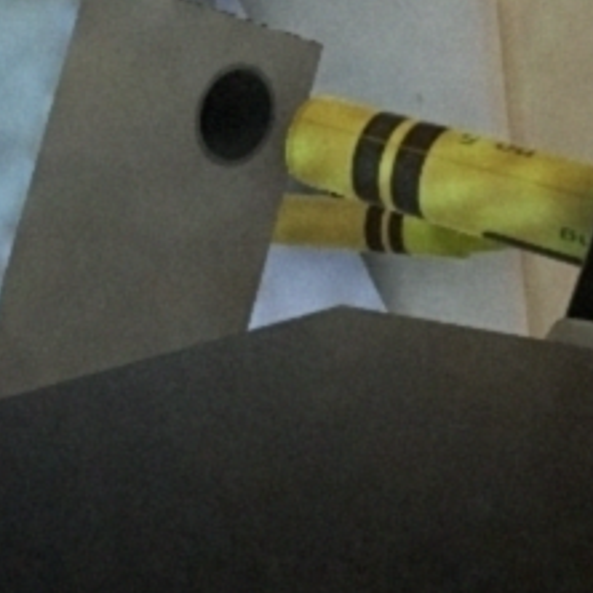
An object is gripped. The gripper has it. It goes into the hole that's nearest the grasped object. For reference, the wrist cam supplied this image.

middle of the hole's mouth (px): (236, 114)
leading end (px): (309, 138)
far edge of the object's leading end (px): (332, 144)
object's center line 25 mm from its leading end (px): (565, 210)
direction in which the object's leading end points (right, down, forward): [-0.80, -0.18, 0.57]
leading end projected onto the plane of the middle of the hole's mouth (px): (203, 108)
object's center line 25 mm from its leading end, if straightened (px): (530, 200)
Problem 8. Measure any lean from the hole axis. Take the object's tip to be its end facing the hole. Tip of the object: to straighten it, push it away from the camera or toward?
Away
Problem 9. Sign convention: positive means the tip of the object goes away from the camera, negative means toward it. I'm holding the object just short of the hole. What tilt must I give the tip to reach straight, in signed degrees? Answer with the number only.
13
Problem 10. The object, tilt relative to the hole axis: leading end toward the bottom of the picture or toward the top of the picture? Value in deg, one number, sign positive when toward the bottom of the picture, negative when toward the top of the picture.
0
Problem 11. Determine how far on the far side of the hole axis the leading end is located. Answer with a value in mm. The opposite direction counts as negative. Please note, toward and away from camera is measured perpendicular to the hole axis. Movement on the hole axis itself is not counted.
-4.4
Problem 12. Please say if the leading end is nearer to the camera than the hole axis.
yes
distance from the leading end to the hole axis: 4.4 mm
